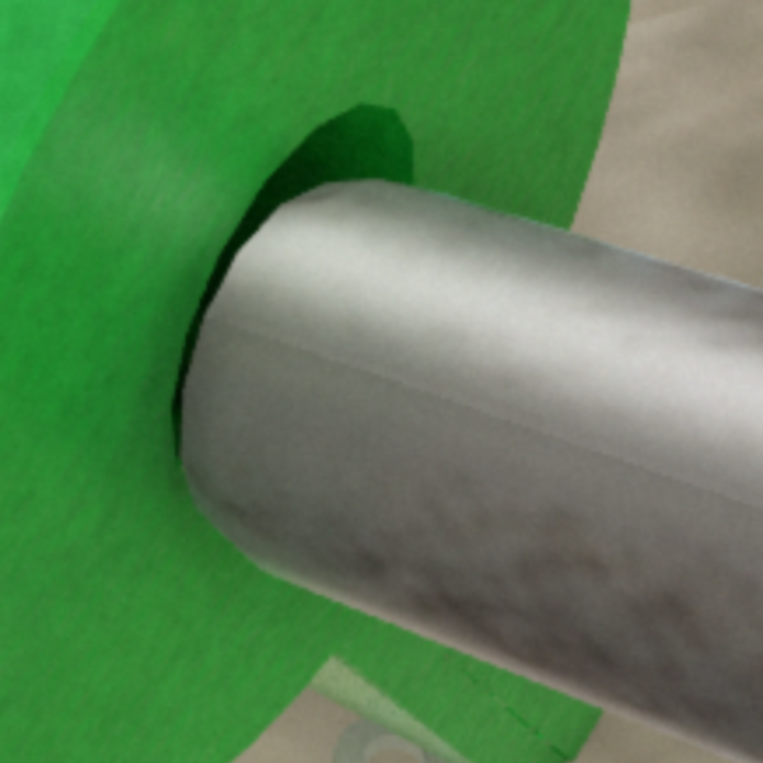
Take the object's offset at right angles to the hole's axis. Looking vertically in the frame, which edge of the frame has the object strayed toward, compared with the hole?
The bottom edge
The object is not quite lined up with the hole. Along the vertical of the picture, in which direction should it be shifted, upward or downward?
Upward
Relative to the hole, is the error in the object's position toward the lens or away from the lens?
Toward the lens
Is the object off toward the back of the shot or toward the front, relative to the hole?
Toward the front
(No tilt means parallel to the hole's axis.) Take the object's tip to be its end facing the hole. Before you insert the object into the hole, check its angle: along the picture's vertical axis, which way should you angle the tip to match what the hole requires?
Up
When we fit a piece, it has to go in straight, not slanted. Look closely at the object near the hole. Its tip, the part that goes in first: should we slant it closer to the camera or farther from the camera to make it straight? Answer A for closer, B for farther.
A
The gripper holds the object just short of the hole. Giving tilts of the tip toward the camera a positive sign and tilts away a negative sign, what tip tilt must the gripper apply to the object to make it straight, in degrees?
+7°
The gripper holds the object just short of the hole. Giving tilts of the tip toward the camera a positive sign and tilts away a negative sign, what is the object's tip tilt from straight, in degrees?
-7°
